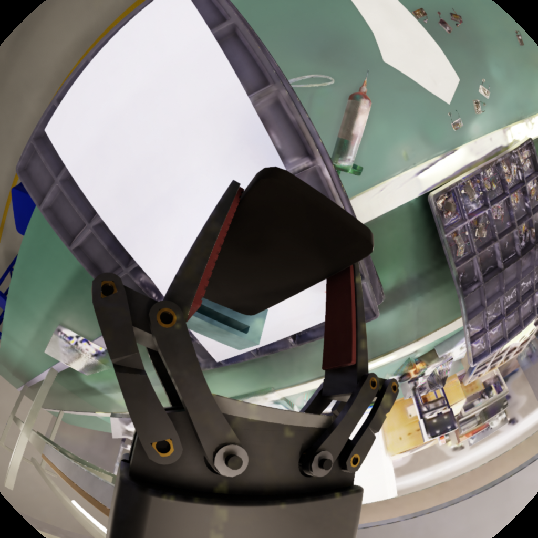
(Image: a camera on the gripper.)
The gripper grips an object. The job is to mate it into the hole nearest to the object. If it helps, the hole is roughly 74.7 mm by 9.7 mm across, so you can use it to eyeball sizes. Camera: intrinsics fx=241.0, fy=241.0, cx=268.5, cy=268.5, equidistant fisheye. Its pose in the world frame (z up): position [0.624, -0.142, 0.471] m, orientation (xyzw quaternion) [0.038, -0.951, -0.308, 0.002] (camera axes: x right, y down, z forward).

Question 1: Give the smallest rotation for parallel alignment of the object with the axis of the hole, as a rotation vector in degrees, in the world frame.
[1, -1, 0]
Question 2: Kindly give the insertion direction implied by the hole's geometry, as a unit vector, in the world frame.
[0.45, 0.81, -0.37]
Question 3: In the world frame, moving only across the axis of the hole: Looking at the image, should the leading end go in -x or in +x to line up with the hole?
-x
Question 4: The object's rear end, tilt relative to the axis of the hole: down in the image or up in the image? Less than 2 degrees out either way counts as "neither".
neither
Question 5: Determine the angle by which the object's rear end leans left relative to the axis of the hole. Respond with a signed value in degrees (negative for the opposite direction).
0
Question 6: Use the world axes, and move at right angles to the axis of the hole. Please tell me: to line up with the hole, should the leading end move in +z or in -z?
+z
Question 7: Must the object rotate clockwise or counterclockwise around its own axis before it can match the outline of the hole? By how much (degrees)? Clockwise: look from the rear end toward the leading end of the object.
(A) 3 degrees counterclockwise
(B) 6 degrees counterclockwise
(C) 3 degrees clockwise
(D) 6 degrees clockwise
C
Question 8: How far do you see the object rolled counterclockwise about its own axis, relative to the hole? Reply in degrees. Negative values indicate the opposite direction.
3
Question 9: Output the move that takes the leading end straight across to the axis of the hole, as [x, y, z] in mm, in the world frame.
[-6.1, 7.2, 8.2]
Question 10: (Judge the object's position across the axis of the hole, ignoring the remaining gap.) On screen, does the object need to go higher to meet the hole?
No
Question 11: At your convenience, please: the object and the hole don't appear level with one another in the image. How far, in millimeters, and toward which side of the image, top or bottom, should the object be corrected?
Toward the bottom, 11 mm
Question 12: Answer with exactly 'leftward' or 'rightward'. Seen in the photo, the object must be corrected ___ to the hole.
rightward
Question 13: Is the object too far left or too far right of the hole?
left
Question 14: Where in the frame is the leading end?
(218, 300)
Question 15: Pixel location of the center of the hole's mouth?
(217, 316)
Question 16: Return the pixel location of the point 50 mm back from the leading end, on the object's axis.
(239, 283)
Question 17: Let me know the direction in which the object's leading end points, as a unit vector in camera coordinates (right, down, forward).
[-0.50, 0.38, 0.78]
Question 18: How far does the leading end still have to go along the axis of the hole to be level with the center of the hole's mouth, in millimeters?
Hard to tell from this far: probably 12 to 38 mm. A closer look would help.
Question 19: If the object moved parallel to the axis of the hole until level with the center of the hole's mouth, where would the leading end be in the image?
(212, 305)
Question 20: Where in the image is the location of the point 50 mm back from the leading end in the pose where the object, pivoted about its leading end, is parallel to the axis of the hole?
(239, 281)
